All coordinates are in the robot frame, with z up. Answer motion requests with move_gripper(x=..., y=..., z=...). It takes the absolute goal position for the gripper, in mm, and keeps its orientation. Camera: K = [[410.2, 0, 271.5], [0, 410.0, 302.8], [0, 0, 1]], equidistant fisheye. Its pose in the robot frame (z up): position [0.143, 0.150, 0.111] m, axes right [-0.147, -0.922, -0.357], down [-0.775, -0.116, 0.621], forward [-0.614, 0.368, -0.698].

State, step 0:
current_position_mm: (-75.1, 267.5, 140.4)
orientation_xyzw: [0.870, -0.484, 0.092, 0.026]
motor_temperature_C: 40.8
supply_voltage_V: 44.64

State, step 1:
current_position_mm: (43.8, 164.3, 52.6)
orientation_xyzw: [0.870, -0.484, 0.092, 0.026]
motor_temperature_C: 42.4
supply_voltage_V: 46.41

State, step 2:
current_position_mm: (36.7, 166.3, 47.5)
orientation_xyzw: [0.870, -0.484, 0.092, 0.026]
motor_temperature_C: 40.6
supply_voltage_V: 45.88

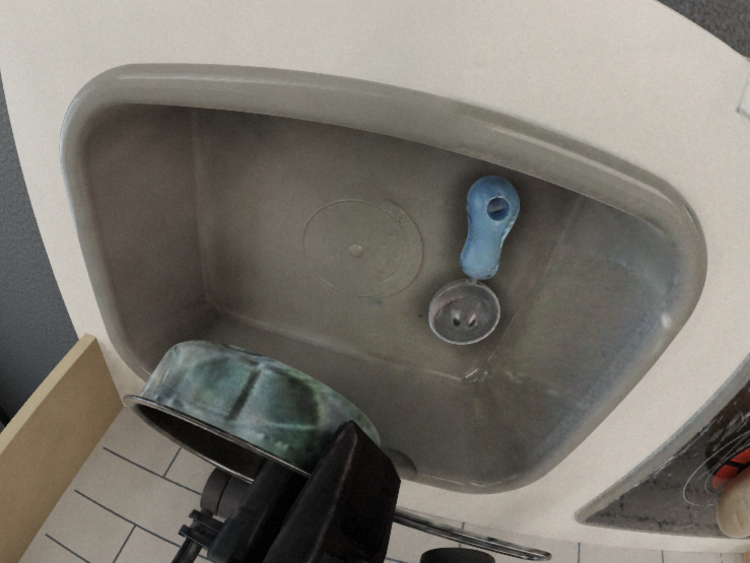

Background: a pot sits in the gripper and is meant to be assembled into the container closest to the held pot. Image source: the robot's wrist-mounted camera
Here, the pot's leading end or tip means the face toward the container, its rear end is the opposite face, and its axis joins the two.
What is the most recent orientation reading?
[0.870, -0.484, 0.092, 0.026]

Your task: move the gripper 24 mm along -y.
move_gripper(x=36.7, y=142.3, z=47.5)

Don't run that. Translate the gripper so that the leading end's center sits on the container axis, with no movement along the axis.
move_gripper(x=53.3, y=146.4, z=47.5)
